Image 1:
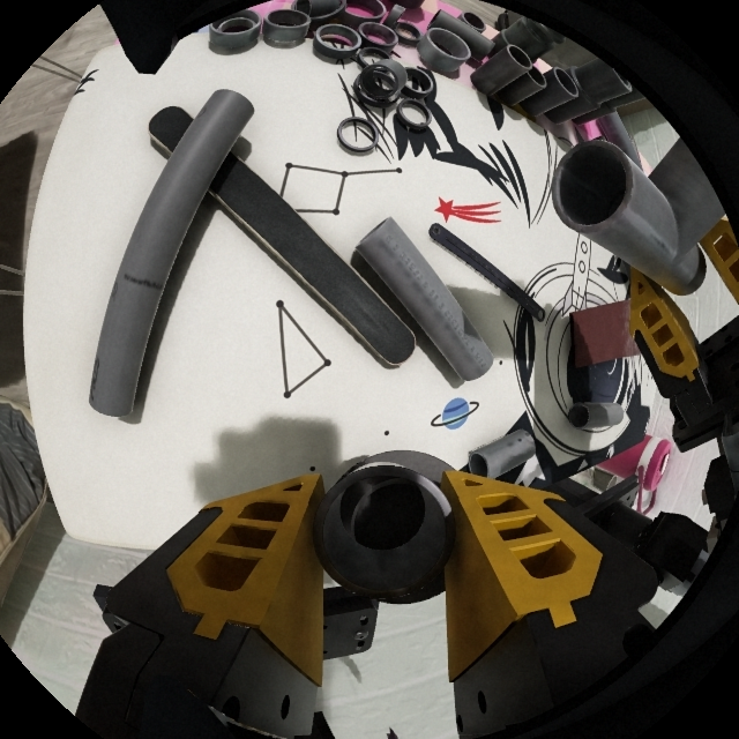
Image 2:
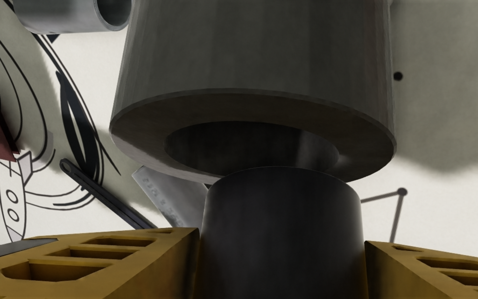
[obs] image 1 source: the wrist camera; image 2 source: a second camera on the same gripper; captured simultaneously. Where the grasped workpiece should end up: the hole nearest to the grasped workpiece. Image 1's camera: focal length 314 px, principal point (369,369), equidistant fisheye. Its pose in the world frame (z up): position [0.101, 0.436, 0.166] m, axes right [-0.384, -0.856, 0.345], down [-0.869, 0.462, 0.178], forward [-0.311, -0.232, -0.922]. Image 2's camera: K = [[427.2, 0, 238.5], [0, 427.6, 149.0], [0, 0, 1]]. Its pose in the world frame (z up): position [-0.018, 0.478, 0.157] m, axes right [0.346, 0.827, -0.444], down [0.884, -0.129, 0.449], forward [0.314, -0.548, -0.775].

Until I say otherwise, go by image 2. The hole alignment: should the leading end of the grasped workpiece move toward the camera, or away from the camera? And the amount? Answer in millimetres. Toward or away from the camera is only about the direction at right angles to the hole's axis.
toward, 6 mm

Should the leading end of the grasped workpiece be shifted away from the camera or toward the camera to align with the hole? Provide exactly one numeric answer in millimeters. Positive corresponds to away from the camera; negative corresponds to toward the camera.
-6

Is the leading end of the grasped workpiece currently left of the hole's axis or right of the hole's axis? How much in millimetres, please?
right, 8 mm

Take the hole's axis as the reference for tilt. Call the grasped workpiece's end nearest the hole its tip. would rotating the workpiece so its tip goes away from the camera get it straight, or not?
no

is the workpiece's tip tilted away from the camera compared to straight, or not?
yes
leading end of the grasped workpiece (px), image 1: (382,510)
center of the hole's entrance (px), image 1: (402,527)
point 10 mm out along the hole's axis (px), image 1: (405,527)
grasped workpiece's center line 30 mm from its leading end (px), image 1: (384,530)
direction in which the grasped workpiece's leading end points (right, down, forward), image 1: [0.02, 0.27, 0.96]
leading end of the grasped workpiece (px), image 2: (281,204)
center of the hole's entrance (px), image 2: (250,155)
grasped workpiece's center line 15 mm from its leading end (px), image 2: (279,270)
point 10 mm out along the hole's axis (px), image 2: (247,200)
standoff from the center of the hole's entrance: 9 mm
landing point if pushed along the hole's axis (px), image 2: (283,165)
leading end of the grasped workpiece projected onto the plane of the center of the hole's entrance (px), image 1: (382,511)

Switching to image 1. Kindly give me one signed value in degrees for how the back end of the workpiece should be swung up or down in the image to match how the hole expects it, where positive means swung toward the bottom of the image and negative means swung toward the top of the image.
-13°

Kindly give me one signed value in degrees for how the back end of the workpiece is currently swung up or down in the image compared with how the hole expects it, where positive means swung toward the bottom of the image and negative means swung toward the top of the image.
+13°
